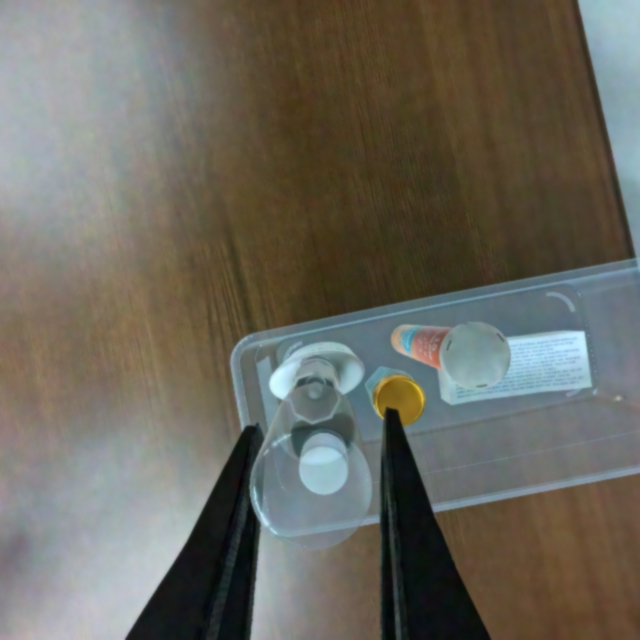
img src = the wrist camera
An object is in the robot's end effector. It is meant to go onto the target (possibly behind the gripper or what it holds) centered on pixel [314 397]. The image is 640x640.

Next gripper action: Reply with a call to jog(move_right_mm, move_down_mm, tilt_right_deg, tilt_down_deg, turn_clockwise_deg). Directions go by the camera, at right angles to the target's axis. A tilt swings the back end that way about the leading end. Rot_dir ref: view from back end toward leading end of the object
jog(-1.7, -2.9, 0, 0, 0)
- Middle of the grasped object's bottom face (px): (315, 424)
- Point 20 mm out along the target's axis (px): (312, 409)

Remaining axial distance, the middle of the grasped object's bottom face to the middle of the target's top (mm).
Can't tell exactly when looking along the axis: probably 21 to 38 mm. A side view would settle it.
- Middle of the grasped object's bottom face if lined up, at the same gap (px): (311, 416)
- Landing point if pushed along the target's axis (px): (317, 403)
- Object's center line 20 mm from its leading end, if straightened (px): (313, 445)
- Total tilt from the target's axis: 0 degrees
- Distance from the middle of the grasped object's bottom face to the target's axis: 3.4 mm
